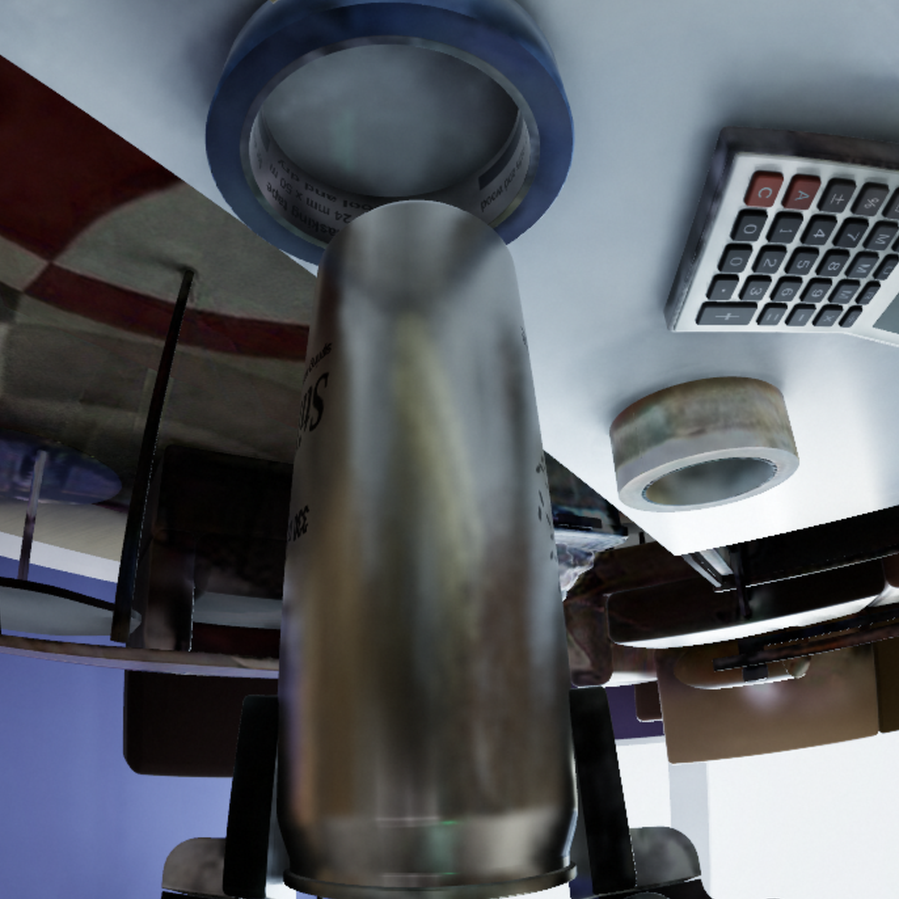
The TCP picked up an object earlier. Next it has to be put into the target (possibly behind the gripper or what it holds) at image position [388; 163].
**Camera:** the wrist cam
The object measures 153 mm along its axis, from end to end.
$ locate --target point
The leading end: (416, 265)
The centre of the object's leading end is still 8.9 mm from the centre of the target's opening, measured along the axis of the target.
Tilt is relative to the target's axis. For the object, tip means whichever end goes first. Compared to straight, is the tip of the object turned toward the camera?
No
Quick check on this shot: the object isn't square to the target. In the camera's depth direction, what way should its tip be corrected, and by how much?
Toward the camera, 9°
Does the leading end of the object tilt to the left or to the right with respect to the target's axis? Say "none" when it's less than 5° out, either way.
none
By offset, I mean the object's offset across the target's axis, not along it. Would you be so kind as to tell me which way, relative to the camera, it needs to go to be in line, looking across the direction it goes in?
Toward the camera
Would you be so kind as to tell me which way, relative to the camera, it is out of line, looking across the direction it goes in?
Away from the camera
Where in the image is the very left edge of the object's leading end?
(331, 267)
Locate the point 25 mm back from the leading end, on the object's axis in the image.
(417, 328)
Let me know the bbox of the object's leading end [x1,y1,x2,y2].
[331, 197, 501, 323]
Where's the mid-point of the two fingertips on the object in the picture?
(424, 699)
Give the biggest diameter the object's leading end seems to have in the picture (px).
170 px
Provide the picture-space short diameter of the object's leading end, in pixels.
126 px
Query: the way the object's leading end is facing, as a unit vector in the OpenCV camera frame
[-0.03, -0.85, 0.53]
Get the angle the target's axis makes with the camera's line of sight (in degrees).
42°
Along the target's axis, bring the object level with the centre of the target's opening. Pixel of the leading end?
(415, 242)
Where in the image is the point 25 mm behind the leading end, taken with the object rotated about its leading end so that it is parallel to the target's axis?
(418, 338)
